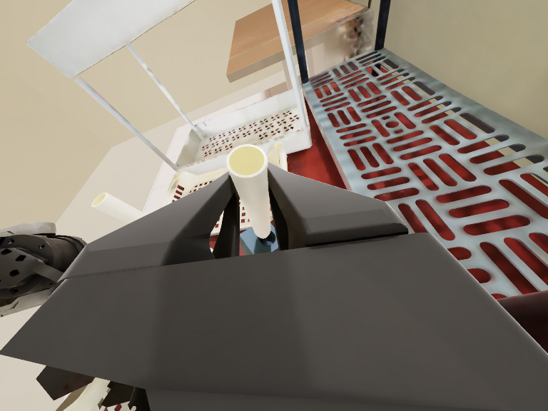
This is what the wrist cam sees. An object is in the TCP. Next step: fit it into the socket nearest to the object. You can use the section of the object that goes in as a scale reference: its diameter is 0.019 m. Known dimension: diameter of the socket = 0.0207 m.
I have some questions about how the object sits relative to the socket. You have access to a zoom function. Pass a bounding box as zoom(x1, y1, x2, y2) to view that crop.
zoom(200, 170, 300, 270)
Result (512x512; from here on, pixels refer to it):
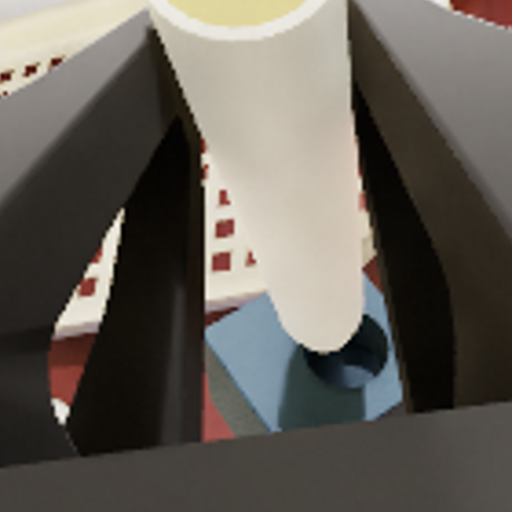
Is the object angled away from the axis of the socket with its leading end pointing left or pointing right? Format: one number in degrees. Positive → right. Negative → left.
4
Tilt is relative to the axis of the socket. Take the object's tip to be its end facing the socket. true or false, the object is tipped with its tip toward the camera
false
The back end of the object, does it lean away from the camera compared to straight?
No
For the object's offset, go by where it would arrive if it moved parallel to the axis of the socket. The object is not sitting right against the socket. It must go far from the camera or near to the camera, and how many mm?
Near to the camera, by 4.3 mm.
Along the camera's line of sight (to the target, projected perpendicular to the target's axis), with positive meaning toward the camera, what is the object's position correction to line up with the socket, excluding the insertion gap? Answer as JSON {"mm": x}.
{"mm": 4.3}
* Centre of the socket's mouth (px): [346, 347]
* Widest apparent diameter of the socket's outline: 87 px
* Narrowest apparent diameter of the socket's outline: 78 px
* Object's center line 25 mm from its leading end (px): [318, 293]
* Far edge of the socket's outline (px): [349, 309]
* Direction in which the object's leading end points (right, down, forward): [0.00, 0.39, 0.92]
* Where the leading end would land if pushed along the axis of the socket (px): [324, 329]
